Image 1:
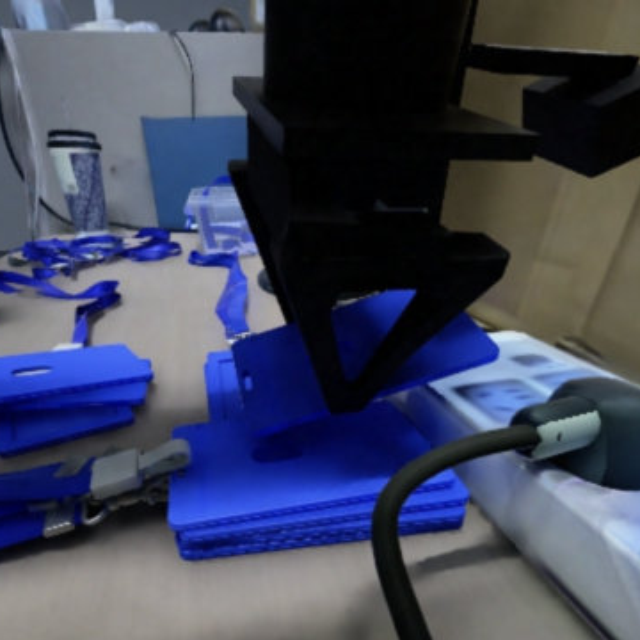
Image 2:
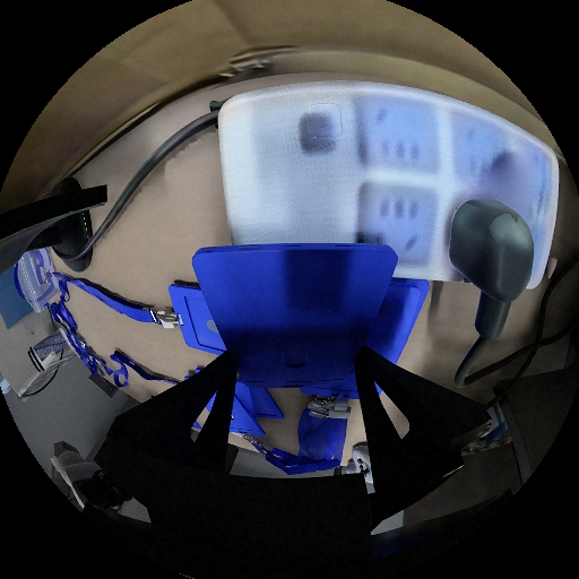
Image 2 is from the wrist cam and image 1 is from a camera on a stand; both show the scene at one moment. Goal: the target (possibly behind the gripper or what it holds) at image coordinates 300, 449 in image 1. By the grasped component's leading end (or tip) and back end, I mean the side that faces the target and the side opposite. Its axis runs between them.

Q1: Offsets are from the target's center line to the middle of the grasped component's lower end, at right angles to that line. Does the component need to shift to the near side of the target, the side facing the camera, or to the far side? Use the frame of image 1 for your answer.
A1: near

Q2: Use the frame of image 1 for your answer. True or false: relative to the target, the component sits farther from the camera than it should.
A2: True

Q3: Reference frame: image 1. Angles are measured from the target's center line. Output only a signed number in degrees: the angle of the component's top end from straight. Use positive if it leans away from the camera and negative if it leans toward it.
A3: -17

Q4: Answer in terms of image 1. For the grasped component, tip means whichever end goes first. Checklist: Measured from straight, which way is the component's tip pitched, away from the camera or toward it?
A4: The tip is pitched 17° away from the camera.

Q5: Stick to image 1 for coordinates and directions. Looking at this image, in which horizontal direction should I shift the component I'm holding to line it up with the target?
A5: To the left.

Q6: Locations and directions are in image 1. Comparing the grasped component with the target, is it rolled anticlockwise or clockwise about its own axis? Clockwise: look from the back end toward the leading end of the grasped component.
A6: clockwise

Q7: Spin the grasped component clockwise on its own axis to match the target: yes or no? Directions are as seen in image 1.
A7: no
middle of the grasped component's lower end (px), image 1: (351, 353)
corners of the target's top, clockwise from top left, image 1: (171, 426), (390, 398), (461, 479), (165, 526)
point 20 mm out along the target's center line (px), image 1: (299, 408)
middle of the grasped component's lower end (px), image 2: (295, 341)
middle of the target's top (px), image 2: (350, 355)
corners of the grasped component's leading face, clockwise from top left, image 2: (192, 247), (396, 244), (342, 379), (246, 382)
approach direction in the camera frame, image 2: [0.22, -0.47, 0.86]
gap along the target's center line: 27.5 mm
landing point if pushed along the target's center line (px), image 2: (304, 310)
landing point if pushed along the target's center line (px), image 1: (348, 405)

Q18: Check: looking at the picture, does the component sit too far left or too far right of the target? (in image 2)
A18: Too far left

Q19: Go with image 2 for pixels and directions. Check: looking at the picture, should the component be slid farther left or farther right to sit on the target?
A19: Farther right

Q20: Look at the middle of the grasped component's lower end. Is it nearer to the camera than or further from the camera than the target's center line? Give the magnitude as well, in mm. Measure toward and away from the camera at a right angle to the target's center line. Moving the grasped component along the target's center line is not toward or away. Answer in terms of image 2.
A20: nearer, 33.1 mm

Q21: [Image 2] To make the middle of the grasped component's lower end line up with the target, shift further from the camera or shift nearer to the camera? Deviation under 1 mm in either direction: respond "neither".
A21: further
